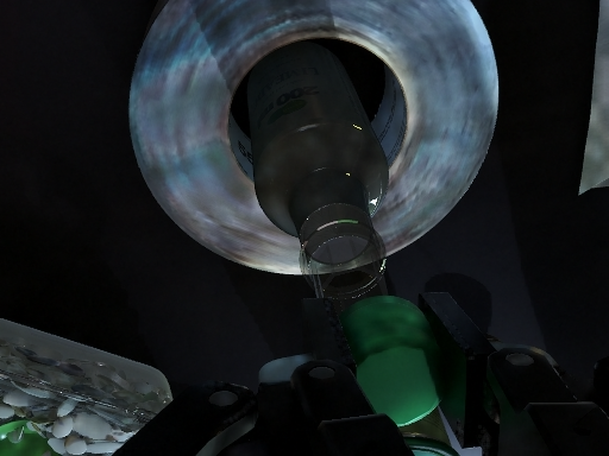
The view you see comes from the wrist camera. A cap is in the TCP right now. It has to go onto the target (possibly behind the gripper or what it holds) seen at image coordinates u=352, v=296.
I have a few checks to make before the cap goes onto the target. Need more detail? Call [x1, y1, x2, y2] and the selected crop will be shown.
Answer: [240, 230, 460, 450]
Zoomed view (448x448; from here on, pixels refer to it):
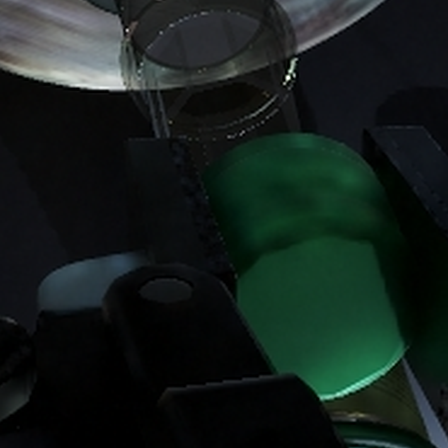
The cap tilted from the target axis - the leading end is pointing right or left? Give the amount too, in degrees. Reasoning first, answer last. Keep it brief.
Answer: Leading end at (281, 219)
10 mm back along its center line: (299, 271)
If it were straight, that would be at (298, 277)
The difference has a component of 2.4 px right
At about 8.73 px/mm, that's 2.4 / 8.73 = 0.3 mm
Its tail end leans asin(0.3 / 10) = 2° that way, so its leading end points left
Answer: left, 2°
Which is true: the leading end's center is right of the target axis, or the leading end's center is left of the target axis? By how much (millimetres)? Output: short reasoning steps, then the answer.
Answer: Leading end at (281, 219), target at (229, 134)
Gap along the axis ≈ 20.3 mm
Pushed straight on, it lands at (251, 118)
Its miss has a component of 26.3 px right
Scale that way ≈ 7.48 px/mm
Offset = 26.3 / 7.48 = 3.5 mm
Answer: right, 3.5 mm
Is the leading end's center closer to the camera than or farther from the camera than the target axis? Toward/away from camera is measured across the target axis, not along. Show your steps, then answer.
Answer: Leading end at (281, 219), target at (229, 134)
Gap along the axis ≈ 20.3 mm
Pushed straight on, it lands at (251, 118)
Its miss has a component of 9.4 px closer to the camera
Scale that way ≈ 5.84 px/mm
Offset = 9.4 / 5.84 = 1.6 mm
Answer: closer
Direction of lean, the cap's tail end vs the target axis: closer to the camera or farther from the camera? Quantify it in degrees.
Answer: closer, 5°
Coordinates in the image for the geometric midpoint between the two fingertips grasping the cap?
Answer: (273, 206)
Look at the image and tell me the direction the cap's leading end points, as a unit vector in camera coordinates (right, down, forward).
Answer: [-0.11, -0.45, 0.89]
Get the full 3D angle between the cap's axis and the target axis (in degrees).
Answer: 6°
